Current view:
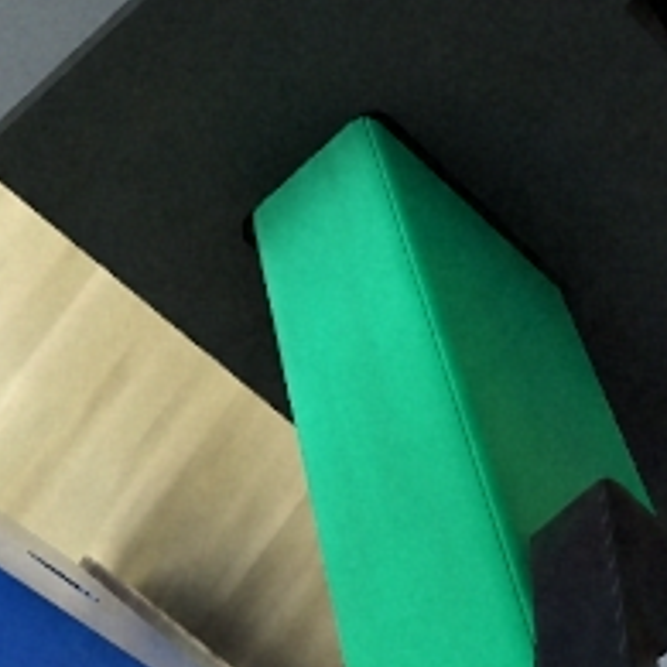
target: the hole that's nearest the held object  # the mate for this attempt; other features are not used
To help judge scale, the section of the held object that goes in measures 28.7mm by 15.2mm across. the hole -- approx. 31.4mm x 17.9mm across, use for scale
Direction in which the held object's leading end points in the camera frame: [-0.19, -0.47, 0.86]
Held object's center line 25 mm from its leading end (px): [454, 396]
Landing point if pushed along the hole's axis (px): [408, 253]
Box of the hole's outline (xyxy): [231, 100, 593, 424]
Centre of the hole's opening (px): [416, 269]
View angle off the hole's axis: 30°
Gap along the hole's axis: 0.9 mm
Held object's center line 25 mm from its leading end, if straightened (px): [455, 398]

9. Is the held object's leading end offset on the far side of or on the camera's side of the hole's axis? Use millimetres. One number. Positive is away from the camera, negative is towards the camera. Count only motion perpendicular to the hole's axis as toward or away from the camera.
-1.9

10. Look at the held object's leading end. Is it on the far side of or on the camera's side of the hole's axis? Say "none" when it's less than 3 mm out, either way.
none
